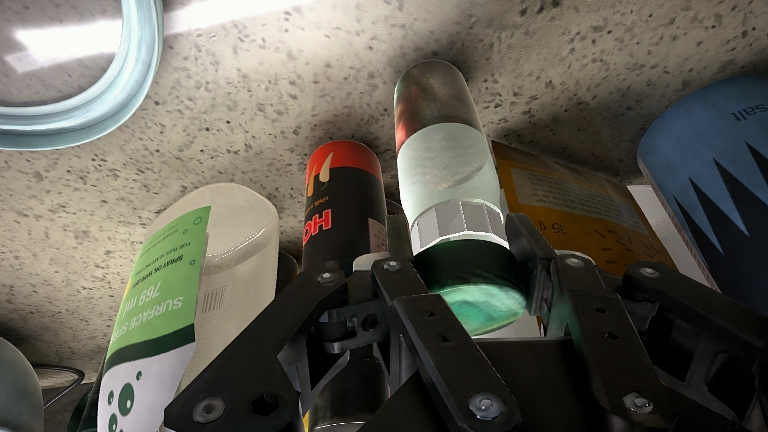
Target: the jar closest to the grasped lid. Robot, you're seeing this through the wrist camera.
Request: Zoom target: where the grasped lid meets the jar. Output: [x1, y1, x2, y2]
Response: [370, 150, 570, 350]
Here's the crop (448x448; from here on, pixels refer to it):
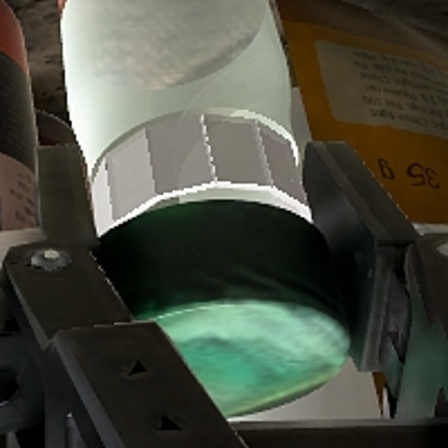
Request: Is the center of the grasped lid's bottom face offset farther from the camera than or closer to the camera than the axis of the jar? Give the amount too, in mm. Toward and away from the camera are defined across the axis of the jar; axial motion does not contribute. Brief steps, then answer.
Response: Leading end at (200, 271), jar at (207, 246)
Gap along the axis ≈ 6.2 mm
Pushed straight on, it lands at (194, 239)
Its miss has a component of 8.7 px closer to the camera
Scale that way ≈ 3.23 px/mm
Offset = 8.7 / 3.23 = 2.7 mm
So: closer, 2.7 mm
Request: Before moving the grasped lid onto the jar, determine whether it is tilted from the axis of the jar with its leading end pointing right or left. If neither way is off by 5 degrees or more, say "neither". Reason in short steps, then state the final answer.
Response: Leading end at (200, 271)
10 mm back along its center line: (209, 326)
If it were straight, that would be at (210, 325)
The difference has a component of 1.7 px left
At about 6.47 px/mm, that's 1.7 / 6.47 = 0.3 mm
Its back end leans asin(0.3 / 10) = 2° that way, so its leading end points right
So: neither
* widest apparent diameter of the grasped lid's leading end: 256 px
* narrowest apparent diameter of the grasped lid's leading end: 133 px
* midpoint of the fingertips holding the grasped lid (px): (186, 189)
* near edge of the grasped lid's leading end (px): (185, 198)
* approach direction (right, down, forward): [-0.06, -0.78, 0.63]
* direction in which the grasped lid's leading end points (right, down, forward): [-0.03, -0.78, 0.62]
